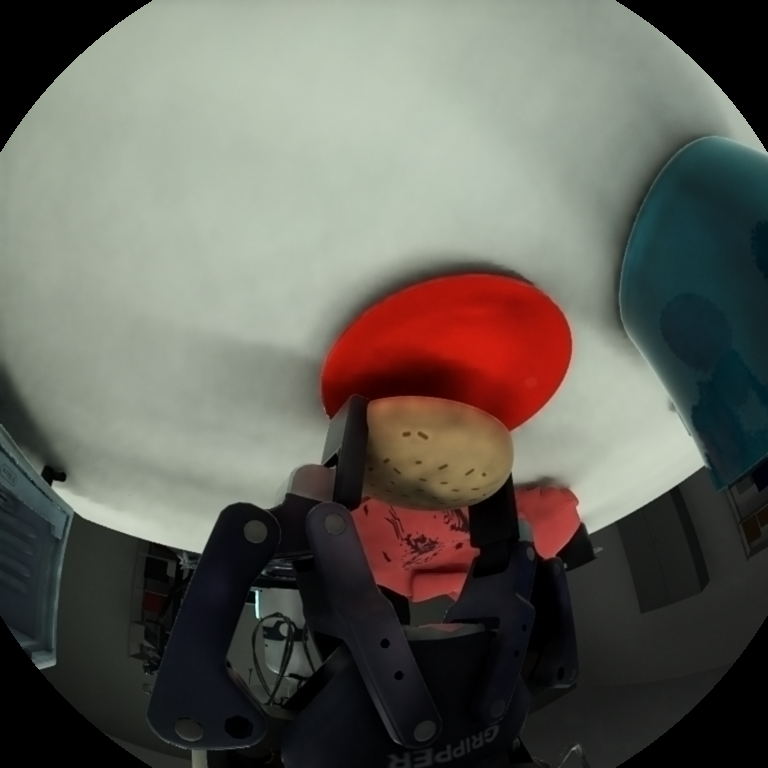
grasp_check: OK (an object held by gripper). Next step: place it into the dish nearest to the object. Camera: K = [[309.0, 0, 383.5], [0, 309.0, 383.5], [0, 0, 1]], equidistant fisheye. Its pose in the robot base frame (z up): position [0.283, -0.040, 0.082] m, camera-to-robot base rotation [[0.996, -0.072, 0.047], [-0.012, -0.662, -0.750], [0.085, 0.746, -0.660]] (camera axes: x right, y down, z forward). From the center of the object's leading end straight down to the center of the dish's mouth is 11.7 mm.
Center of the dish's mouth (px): (454, 394)
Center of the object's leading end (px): (424, 442)
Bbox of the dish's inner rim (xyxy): [341, 300, 555, 451]
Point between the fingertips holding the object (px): (426, 429)
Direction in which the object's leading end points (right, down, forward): [0.15, -0.80, 0.58]
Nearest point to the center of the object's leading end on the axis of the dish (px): (461, 419)
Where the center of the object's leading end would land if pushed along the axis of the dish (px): (419, 417)
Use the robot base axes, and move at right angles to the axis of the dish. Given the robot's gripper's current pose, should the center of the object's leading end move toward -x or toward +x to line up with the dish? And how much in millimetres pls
12.5 mm +x
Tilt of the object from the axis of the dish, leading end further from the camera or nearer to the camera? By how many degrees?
2 degrees nearer
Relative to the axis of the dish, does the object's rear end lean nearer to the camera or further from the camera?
Further
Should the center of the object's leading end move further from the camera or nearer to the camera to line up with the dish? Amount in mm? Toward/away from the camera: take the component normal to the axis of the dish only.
9.6 mm nearer
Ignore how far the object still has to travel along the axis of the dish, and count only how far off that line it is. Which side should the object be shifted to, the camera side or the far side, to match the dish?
The camera side, 9.6 mm.
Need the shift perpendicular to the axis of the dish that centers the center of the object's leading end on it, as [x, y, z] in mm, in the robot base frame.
[12.5, 13.3, 0.0]
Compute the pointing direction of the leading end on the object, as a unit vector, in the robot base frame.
[0.23, 0.09, -0.97]
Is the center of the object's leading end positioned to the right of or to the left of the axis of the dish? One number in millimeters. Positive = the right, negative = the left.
-15.5
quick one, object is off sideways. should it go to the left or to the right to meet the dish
to the right
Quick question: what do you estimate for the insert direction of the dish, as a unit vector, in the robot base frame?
[0.00, 0.00, -1.00]
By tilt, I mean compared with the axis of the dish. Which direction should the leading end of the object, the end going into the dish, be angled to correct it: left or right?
left
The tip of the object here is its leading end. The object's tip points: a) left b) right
b
